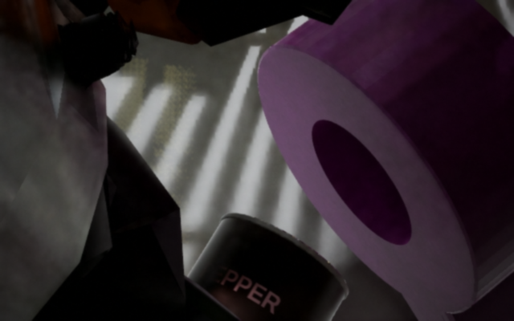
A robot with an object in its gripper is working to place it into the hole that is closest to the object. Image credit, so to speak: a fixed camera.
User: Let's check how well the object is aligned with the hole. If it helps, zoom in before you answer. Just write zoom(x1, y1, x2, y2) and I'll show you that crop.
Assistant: zoom(180, 1, 500, 321)
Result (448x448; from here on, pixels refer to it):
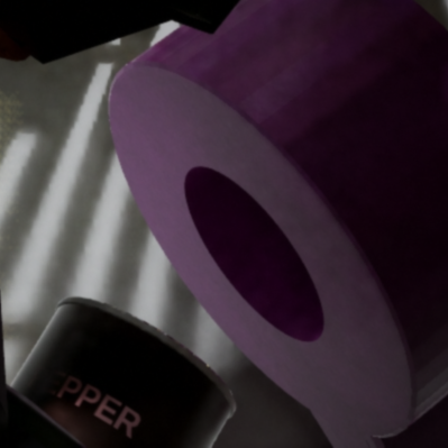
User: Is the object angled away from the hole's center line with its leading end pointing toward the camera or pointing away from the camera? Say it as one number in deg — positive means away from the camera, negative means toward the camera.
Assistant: 1
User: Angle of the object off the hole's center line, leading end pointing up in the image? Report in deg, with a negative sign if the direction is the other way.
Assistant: 20
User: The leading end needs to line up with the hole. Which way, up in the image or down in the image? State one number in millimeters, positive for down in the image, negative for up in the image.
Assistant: -3.3
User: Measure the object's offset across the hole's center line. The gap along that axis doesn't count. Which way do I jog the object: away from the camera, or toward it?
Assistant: toward
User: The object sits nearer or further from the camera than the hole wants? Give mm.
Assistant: Further, 10.9 mm.
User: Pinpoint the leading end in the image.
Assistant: (147, 355)
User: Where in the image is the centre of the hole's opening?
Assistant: (252, 255)
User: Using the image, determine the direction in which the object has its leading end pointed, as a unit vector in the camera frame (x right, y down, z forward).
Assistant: [0.50, -0.80, 0.32]
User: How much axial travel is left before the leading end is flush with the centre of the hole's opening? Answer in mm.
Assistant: 28.4 mm
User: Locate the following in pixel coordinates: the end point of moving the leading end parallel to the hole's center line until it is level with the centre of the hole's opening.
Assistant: (248, 278)
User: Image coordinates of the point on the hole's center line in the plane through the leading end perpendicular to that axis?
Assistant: (149, 334)
